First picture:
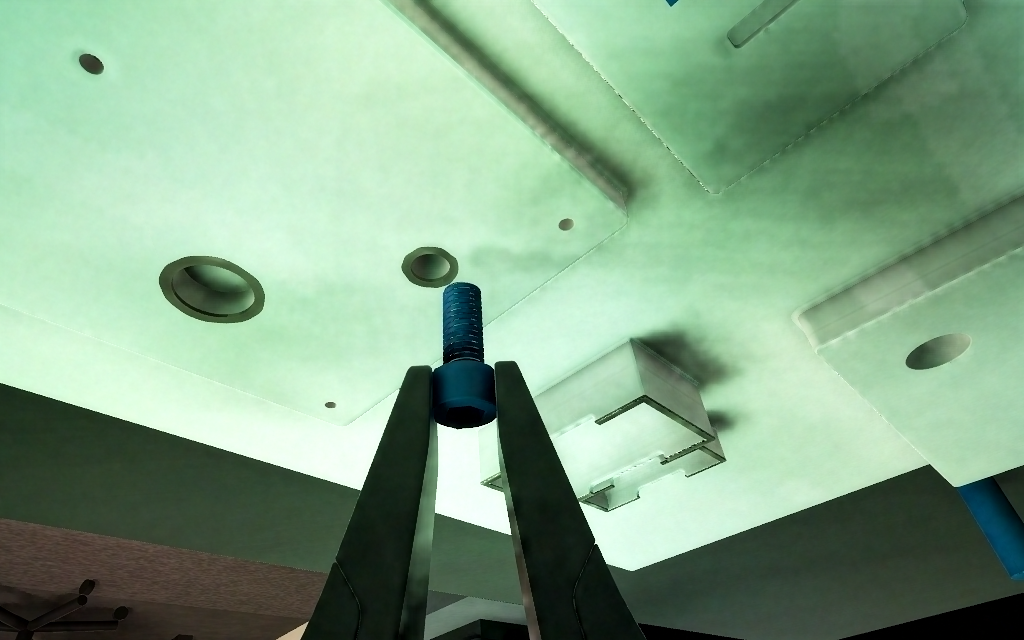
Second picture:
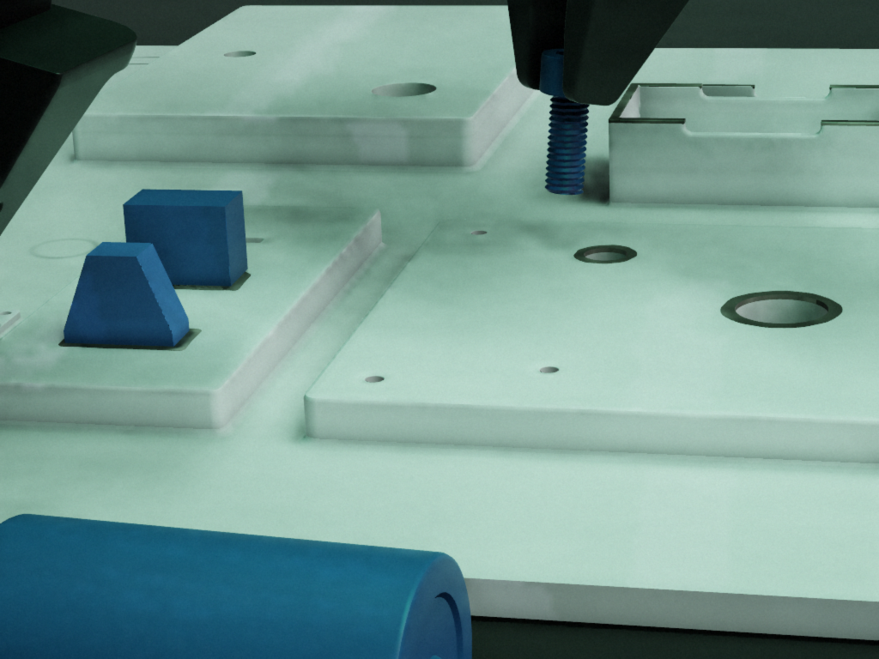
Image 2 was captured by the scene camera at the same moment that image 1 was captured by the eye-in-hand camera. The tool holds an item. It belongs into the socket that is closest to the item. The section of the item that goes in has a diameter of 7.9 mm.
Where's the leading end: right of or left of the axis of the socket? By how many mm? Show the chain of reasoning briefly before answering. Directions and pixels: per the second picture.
Leading end at (564,190), socket at (605,254)
Gap along the axis ≈ 12.7 mm
Pushed straight in, it lands at (565,251)
Its miss has a component of 40.2 px left
Scale that way ≈ 4.95 px/mm
Offset = 40.2 / 4.95 = 8.1 mm
Answer: Left, 8.1 mm
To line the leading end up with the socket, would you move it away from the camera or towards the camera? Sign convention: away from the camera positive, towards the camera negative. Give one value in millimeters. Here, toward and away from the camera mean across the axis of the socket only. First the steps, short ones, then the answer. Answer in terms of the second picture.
The second picture: leading end at (564,190), socket at (605,254)
The first picture: leading end at (462,292), socket at (430,268)
Let g be the gap along the axis, d the offset away from the second picture's camera, and s the offset to the right in the second picture
s ≈ -8.1 mm
In the second picture it looks 12.9 mm out along the axis: 0.96 g + 0.29 d = 12.9
In the first picture it looks 6.5 mm across the axis (right is positive): 0.86 d - 0.5 s = 6.5
Solving: g = 12.6 mm, d = 2.8 mm
Answer: -2.8
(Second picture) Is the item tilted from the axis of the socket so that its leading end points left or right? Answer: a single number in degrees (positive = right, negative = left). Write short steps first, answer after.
Leading end at (564,190)
10 mm back along its center line: (567,141)
If it were straight, that would be at (562,142)
The difference has a component of 4.3 px right
At about 5.01 px/mm, that's 4.3 / 5.01 = 0.9 mm
Its back end leans asin(0.9 / 10) = 5° that way, so its leading end points left
Answer: -5
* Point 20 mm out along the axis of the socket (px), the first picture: (430,337)
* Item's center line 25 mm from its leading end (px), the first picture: (464,400)
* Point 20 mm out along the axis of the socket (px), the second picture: (604,157)
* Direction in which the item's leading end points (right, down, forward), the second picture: [-0.05, 0.96, 0.28]
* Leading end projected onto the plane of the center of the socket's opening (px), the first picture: (460,250)
